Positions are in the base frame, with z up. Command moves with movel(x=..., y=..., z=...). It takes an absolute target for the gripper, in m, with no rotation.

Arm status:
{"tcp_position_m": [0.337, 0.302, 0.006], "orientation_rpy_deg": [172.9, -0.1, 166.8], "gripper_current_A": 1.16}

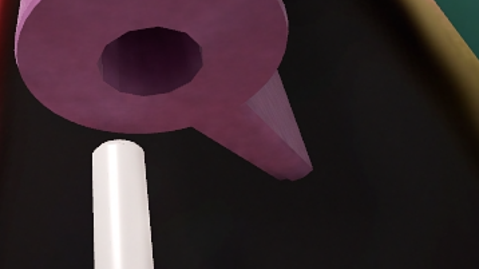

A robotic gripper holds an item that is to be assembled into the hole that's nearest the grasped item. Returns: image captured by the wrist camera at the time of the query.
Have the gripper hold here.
movel(x=0.337, y=0.302, z=0.006)
